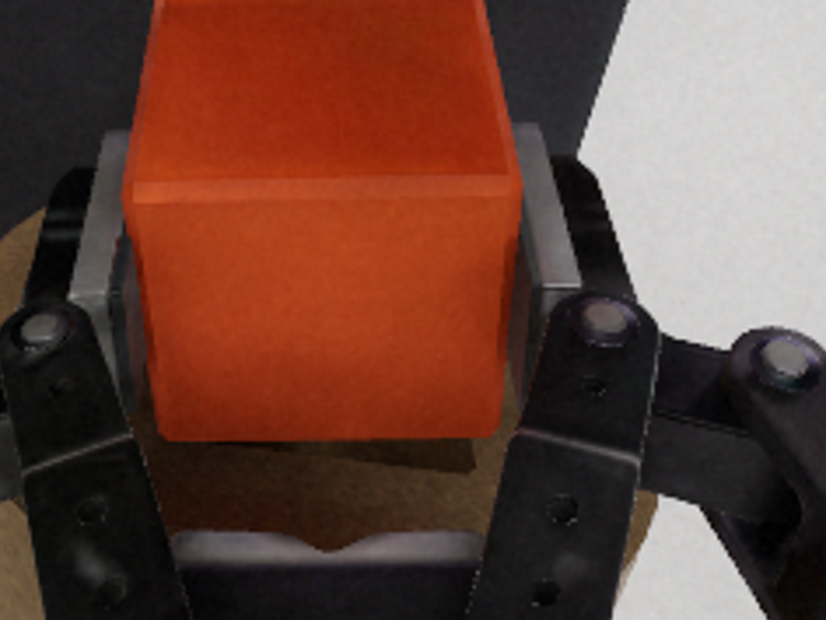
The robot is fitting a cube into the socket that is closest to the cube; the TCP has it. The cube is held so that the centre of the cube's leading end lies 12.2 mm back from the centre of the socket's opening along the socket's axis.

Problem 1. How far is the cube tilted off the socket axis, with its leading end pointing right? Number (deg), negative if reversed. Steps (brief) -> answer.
Leading end at [325, 319]
30 mm back along its center line: [321, 178]
If it were straight, that would be at [364, 161]
The difference has a component of 36.8 px left
At about 6.74 px/mm, that's 36.8 / 6.74 = 5.5 mm
Its tail end leans asin(5.5 / 30) = 11° that way, so its leading end points right
=> 11
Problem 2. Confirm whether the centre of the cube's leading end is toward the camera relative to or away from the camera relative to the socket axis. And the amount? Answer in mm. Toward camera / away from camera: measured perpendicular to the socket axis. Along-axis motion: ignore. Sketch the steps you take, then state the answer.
Leading end at [325, 319], socket at [312, 349]
Gap along the axis ≈ 12.2 mm
Pushed straight in, it lands at [311, 378]
Its miss has a component of 27.9 px toward the camera
Scale that way ≈ 3.76 px/mm
Offset = 27.9 / 3.76 = 7.4 mm
=> toward, 7.4 mm
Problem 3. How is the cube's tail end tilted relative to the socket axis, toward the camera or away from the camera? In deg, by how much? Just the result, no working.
toward, 12 deg
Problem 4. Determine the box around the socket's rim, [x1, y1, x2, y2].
[154, 244, 478, 476]
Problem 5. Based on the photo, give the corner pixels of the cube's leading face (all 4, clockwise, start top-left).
[185, 219], [462, 213], [497, 443], [160, 447]
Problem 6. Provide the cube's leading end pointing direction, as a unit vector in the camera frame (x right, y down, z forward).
[0.04, 0.80, 0.60]
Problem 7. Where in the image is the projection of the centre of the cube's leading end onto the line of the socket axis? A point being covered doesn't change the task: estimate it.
[325, 292]
